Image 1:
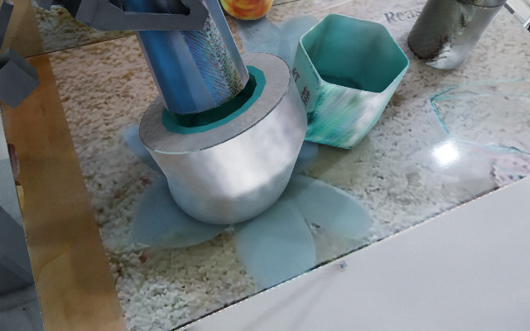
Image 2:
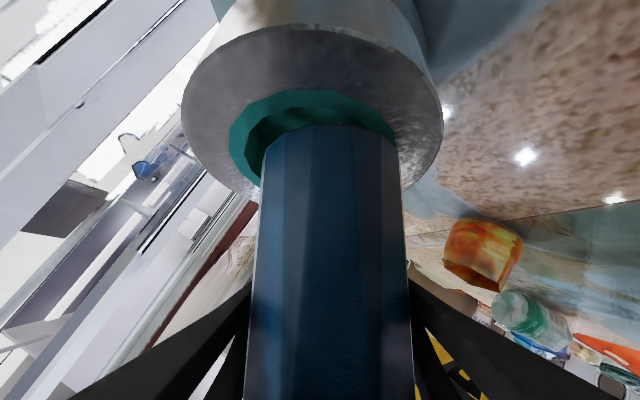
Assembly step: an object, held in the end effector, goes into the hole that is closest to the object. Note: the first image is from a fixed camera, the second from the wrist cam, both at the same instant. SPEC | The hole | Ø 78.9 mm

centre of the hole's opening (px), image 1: [212, 97]
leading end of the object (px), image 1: [206, 88]
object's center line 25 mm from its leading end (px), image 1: [195, 63]
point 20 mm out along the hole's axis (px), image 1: [202, 77]
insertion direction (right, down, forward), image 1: [0.33, 0.71, 0.63]
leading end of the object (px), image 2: [330, 170]
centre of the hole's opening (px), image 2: [312, 164]
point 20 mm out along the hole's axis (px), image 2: [311, 192]
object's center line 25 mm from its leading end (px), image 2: [329, 209]
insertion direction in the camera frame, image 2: [0.03, -0.87, 0.49]
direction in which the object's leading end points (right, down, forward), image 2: [0.03, -0.90, 0.43]
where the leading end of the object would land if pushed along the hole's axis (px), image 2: [330, 165]
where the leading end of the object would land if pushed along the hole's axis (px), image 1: [208, 92]
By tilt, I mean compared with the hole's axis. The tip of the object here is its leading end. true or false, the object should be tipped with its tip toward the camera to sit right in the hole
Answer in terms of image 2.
false
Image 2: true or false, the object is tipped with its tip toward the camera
true
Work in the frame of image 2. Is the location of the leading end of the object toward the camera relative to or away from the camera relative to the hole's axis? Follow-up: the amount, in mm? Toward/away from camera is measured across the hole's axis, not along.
away, 0.3 mm
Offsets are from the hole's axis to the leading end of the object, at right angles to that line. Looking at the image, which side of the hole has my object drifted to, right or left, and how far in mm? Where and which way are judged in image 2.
Right, 10.6 mm
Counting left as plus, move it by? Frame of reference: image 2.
10.6 mm
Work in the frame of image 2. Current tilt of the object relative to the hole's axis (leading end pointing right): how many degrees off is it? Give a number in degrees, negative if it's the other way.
0
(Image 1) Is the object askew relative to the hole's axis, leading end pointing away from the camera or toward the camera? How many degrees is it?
toward, 1°
